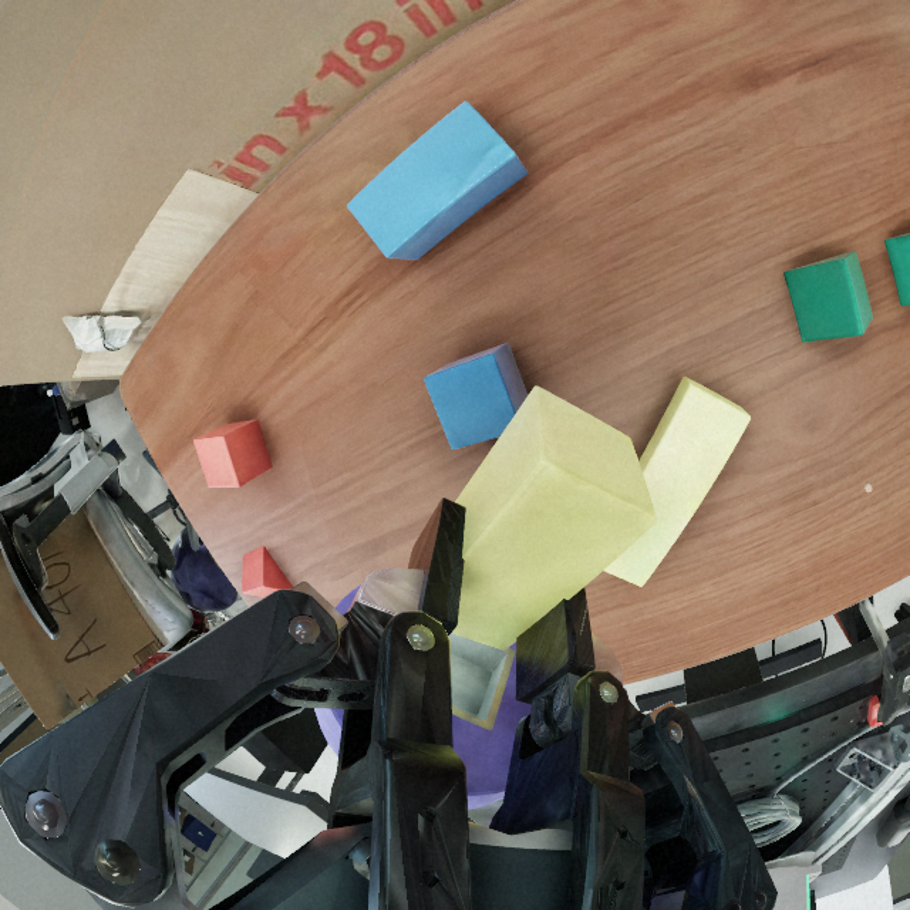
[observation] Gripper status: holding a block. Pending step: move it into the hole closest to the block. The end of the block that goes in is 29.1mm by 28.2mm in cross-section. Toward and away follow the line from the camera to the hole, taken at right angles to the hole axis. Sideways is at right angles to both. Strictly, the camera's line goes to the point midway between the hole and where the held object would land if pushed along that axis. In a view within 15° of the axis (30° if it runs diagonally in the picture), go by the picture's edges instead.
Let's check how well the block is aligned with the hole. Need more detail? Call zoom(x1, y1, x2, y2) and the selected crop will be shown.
zoom(180, 320, 720, 860)
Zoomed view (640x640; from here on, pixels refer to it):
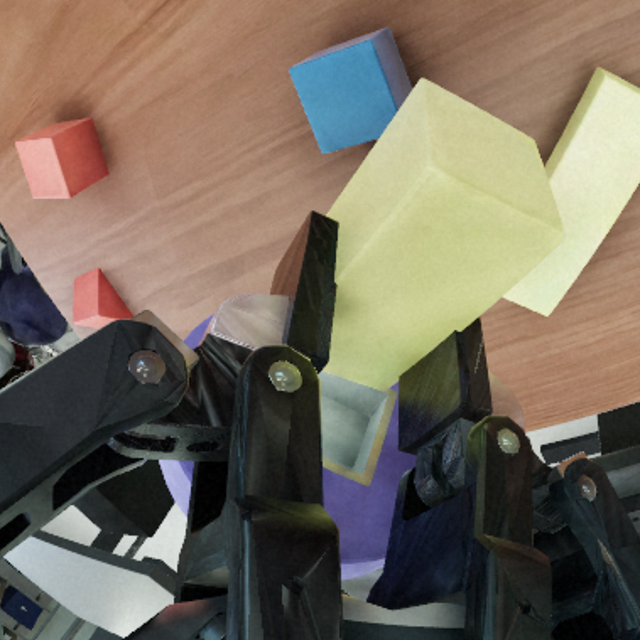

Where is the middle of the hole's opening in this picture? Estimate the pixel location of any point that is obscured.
(328, 410)

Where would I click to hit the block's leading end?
(337, 324)

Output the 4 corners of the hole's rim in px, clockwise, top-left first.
(298, 352), (388, 394), (362, 475), (259, 427)

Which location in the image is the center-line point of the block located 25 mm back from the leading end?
(390, 267)

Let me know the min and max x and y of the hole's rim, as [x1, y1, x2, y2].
[259, 352, 388, 475]

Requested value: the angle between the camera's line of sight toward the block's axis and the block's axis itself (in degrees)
41

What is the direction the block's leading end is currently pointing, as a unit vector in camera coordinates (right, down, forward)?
[-0.44, 0.69, 0.58]

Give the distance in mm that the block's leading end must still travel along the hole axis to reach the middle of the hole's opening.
28 mm

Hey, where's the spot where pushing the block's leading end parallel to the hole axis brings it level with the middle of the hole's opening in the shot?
(302, 387)

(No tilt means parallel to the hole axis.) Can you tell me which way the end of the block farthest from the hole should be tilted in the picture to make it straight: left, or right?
Left

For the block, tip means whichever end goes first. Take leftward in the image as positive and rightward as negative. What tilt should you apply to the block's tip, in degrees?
-10°

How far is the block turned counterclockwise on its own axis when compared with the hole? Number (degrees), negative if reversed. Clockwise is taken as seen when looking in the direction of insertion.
15

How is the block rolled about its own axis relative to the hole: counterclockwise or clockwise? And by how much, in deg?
15 deg counterclockwise

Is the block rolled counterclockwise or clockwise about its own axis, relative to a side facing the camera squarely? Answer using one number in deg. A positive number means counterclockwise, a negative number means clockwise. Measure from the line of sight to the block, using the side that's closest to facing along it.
29

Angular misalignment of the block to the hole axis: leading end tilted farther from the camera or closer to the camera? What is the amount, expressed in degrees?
6 deg farther

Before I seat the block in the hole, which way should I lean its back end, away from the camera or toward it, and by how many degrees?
Away from the camera, by 6 degrees.

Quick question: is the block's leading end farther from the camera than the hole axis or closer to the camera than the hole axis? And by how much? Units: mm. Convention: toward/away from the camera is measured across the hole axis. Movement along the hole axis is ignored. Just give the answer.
3 mm farther

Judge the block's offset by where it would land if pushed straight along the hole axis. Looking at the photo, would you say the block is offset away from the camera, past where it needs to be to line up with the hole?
Yes
